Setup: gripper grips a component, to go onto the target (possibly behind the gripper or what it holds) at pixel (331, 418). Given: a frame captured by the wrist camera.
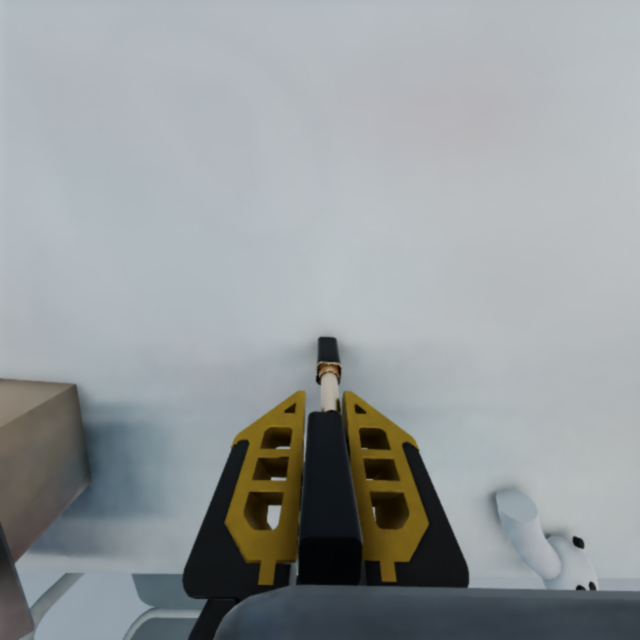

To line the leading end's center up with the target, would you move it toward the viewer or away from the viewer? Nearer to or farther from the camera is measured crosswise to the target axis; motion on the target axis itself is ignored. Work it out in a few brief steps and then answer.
Leading end at (324, 427), target at (331, 418)
Gap along the axis ≈ 1.2 mm
Pushed straight on, it lands at (324, 425)
Its miss has a component of 6.2 px away from the viewer
Scale that way ≈ 1.89 px/mm
Offset = 6.2 / 1.89 = 3.3 mm
So: Toward

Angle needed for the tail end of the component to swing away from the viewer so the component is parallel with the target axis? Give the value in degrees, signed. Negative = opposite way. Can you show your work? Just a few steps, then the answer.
If it were straight, the component would be seen about 41° from end-on
It's seen about 33° from end-on
Its tail end leans 41 - 33 = 8° toward the viewer, so its leading end points away from the viewer
So: 8

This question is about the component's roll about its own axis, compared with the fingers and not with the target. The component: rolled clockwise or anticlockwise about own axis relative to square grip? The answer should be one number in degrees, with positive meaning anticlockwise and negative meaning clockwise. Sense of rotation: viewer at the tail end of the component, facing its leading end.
1

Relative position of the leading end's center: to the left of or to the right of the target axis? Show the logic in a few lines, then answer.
Leading end at (324, 427), target at (331, 418)
Gap along the axis ≈ 1.2 mm
Pushed straight on, it lands at (324, 425)
Its miss has a component of 7.2 px to the left
Scale that way ≈ 2.26 px/mm
Offset = 7.2 / 2.26 = 3.2 mm
So: Left
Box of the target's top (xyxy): [320, 409, 342, 427]
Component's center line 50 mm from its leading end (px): (329, 554)
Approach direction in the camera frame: [0.00, -0.28, 0.96]
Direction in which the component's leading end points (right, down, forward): [-0.01, -0.15, 0.99]
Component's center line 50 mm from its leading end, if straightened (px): (327, 575)
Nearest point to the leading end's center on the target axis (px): (331, 420)
